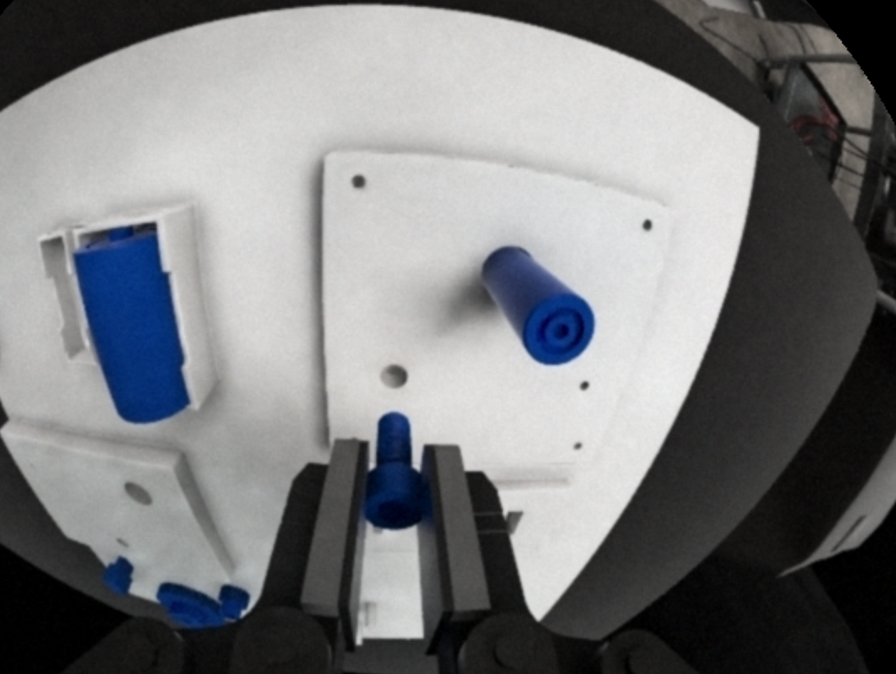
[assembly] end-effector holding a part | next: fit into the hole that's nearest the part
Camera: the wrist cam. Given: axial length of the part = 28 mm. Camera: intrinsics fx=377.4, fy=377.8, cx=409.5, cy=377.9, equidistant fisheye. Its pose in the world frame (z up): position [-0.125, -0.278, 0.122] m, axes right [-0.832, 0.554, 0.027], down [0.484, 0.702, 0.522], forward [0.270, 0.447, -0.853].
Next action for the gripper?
Shift the part 5 mm away from the viewer. Then guide it straight in.

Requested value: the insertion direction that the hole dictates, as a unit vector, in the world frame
[0.00, 0.00, -1.00]

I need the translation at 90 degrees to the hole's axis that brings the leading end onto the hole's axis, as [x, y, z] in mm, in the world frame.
[3.1, 3.9, 0.0]

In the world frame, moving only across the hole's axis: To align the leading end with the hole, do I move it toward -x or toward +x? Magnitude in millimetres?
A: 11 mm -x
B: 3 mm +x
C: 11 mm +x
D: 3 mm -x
B

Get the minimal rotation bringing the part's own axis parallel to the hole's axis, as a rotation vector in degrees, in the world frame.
[0, 0, 0]
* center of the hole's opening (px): [393, 377]
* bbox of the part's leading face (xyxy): [377, 411, 410, 437]
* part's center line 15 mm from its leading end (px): [394, 466]
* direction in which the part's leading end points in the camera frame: [-0.03, -0.52, 0.85]
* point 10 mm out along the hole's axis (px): [393, 394]
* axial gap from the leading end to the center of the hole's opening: 31 mm
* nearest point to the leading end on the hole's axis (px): [392, 439]
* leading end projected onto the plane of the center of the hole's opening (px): [394, 364]
